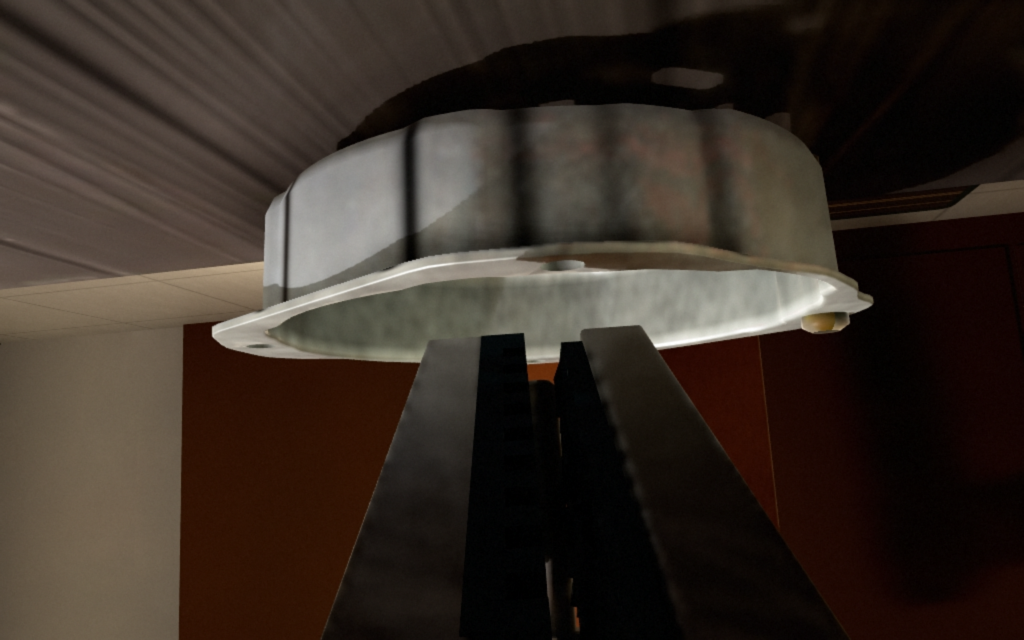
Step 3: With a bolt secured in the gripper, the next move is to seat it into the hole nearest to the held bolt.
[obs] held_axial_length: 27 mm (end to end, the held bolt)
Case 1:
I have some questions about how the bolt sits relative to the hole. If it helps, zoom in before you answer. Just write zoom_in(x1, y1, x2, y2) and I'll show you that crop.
zoom_in(290, 30, 900, 640)
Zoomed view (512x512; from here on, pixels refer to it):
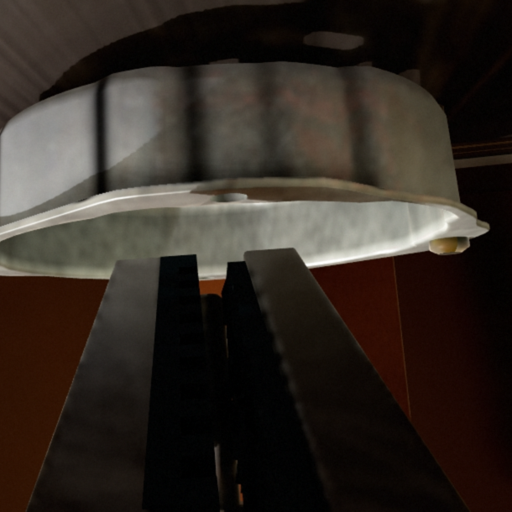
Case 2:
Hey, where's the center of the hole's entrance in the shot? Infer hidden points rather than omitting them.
[228, 197]
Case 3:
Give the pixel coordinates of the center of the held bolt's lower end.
[206, 295]
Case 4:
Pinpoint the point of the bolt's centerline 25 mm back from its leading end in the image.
[222, 507]
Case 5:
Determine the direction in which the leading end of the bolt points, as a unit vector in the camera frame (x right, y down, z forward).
[-0.07, -0.97, 0.25]
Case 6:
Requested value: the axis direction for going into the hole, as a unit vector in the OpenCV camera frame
[-0.05, -0.99, 0.16]
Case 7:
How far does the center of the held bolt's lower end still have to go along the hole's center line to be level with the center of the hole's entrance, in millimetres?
11.6 mm
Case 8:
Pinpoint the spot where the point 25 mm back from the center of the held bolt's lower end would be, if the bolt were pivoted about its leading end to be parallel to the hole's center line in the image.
[219, 504]
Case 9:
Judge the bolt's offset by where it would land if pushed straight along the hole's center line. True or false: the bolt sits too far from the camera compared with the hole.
True
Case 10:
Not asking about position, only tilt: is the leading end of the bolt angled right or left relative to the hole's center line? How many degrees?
Left, 1°
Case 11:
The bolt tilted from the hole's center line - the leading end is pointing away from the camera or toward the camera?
Away
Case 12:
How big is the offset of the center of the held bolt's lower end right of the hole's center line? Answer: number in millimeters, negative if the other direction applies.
-3.5
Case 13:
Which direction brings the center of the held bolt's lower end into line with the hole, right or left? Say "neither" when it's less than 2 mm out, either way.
Right
